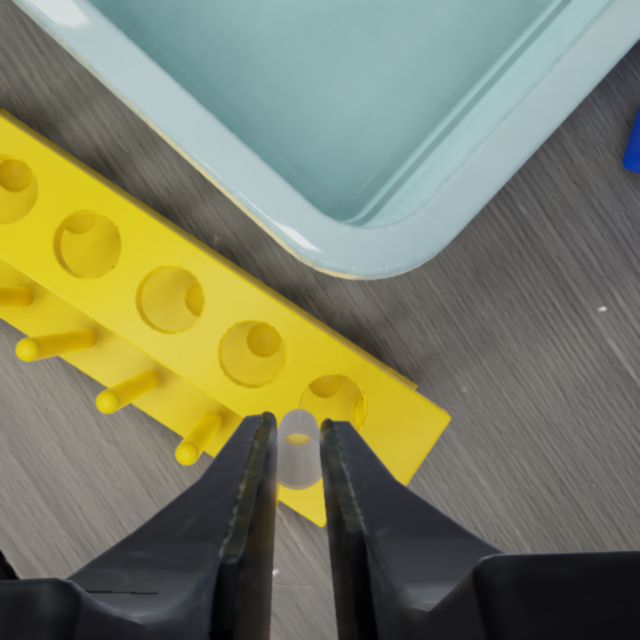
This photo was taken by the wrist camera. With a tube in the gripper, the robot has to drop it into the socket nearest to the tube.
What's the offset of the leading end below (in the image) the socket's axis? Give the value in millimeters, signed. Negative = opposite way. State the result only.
3.4
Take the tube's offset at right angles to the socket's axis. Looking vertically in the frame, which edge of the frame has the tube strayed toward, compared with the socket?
The bottom edge
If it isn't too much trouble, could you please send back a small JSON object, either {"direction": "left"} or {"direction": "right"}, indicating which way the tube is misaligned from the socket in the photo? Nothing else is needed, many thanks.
{"direction": "left"}
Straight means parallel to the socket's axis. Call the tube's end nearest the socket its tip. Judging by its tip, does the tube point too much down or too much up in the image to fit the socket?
down
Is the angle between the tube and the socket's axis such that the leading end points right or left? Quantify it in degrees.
0°
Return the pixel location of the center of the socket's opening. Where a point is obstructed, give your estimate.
[333, 407]
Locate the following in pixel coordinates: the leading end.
[298, 426]
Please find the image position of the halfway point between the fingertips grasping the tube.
[295, 409]
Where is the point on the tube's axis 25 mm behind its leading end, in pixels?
[298, 434]
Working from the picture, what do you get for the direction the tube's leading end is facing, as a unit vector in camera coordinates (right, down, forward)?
[-0.03, 0.06, 1.00]
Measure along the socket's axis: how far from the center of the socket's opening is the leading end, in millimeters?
Hard to tell when looking along the axis: roughly 8 to 33 mm. A look from the side would help.
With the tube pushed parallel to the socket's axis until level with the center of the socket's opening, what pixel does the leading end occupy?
[298, 418]
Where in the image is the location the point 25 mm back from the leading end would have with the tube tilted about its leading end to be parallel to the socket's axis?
[298, 443]
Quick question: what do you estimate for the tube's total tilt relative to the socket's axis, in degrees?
5
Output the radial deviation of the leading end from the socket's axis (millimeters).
11.8
